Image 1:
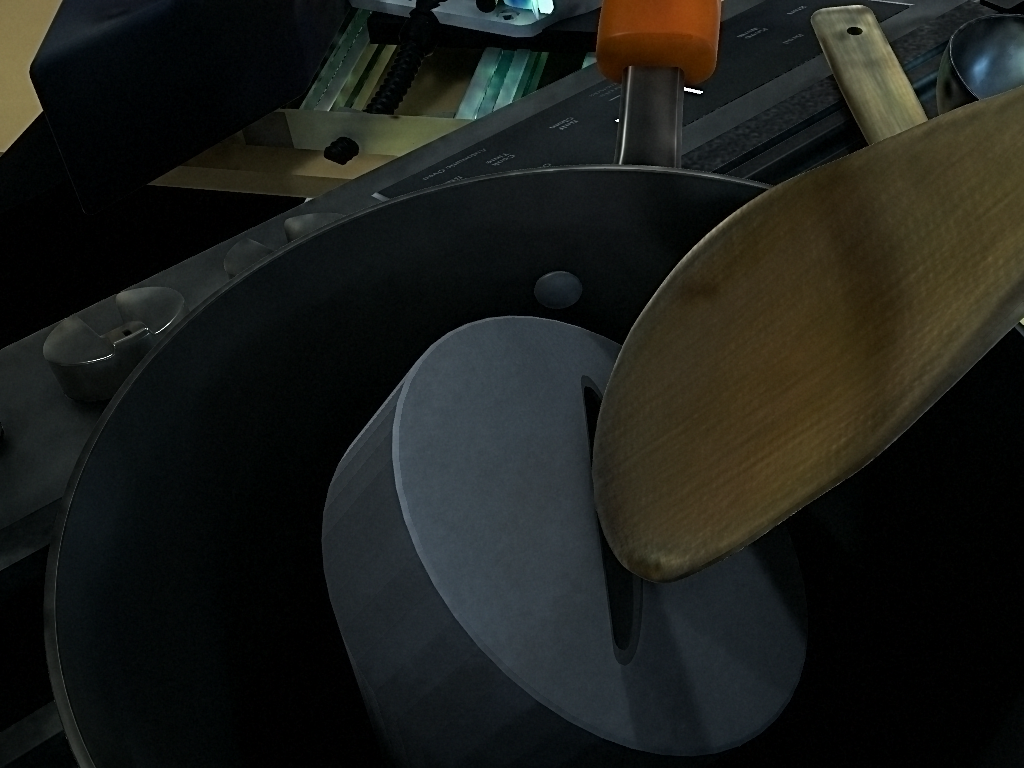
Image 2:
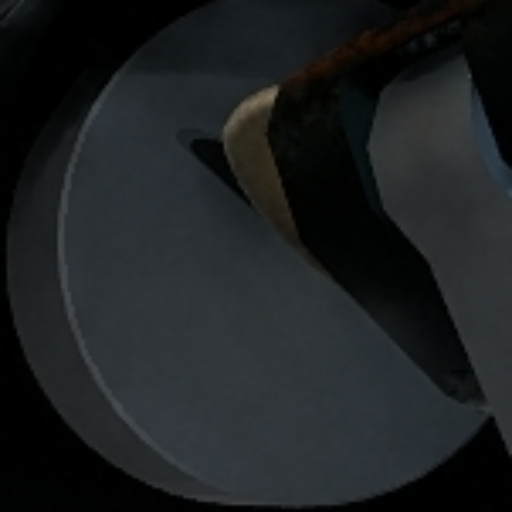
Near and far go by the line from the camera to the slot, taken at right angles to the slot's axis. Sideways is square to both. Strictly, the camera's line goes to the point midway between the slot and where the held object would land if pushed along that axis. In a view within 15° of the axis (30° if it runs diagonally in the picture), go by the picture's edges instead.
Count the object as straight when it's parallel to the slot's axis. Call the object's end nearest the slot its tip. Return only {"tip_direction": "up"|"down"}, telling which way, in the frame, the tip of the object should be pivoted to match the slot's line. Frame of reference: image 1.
{"tip_direction": "down"}
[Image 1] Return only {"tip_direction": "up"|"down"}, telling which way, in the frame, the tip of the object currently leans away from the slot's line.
{"tip_direction": "up"}
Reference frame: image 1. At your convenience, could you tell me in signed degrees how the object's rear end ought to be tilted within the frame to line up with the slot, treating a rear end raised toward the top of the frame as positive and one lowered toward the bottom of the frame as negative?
+5°
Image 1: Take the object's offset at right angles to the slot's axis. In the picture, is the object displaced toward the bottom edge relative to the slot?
No
